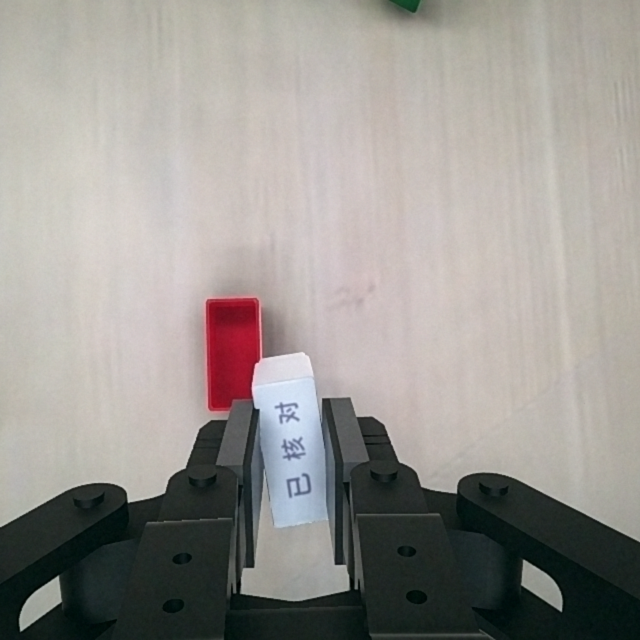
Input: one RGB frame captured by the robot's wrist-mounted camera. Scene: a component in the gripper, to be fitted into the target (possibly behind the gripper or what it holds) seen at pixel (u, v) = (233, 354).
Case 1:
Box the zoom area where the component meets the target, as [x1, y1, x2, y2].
[180, 220, 520, 560]
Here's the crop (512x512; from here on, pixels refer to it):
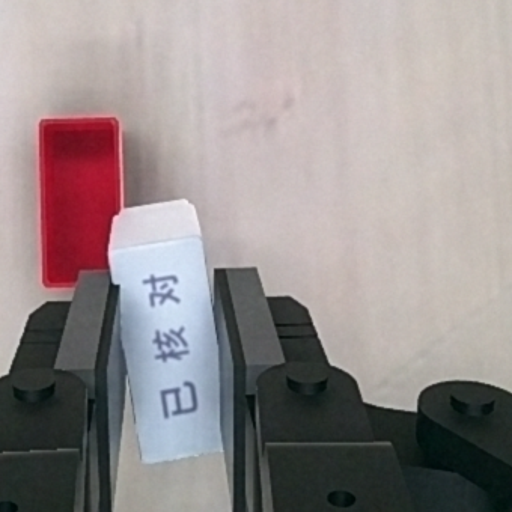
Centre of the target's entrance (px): (80, 202)
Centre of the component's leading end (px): (165, 282)
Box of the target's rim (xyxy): [42, 121, 118, 284]
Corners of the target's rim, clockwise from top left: (42, 123), (114, 121), (118, 281), (46, 284)
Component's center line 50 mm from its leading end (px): (169, 333)
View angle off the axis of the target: 4 degrees
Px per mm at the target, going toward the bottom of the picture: 4.6
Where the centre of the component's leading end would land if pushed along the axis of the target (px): (165, 281)

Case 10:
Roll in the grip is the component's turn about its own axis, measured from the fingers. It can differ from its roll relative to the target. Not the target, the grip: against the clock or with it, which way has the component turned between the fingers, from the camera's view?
against

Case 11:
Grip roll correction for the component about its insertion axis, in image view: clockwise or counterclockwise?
clockwise

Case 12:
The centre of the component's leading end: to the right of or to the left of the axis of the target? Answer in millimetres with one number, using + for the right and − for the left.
18.6

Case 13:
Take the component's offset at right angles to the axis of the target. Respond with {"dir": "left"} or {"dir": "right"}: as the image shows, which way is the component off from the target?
{"dir": "right"}

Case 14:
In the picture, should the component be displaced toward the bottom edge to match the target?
No

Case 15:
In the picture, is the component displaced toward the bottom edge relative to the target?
Yes

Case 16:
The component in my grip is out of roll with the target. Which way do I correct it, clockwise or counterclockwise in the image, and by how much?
Clockwise, by 7°.

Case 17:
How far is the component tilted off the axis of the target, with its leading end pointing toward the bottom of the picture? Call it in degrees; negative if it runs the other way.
-5
